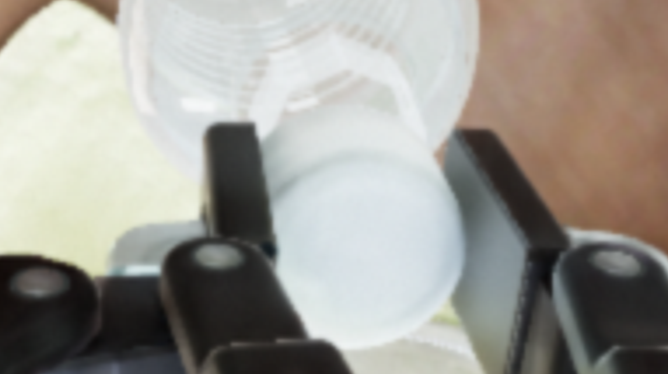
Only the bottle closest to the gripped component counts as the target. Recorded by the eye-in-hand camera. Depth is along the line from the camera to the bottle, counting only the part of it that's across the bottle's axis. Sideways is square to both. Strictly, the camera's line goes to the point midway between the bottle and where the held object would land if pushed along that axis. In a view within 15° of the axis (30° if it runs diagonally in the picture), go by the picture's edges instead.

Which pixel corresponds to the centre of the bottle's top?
[343, 140]
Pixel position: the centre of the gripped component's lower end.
[337, 202]
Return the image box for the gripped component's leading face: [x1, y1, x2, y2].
[233, 104, 441, 294]
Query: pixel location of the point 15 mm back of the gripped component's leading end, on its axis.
[355, 249]
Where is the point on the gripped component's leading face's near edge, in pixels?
[299, 112]
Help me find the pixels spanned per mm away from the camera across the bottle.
6.4
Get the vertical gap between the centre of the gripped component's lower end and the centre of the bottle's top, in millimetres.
2.8 mm
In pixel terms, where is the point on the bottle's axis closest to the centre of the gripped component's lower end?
[346, 148]
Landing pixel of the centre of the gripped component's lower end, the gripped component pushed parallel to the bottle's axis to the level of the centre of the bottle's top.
[334, 194]
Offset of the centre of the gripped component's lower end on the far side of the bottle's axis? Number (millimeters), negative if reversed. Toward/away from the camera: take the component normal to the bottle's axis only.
7.3
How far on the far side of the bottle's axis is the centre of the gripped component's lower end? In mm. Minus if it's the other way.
7.3
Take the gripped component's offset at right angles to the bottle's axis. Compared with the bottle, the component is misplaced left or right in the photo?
Left
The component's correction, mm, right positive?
4.1 mm
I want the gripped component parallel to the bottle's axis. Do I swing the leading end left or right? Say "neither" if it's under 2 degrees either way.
neither
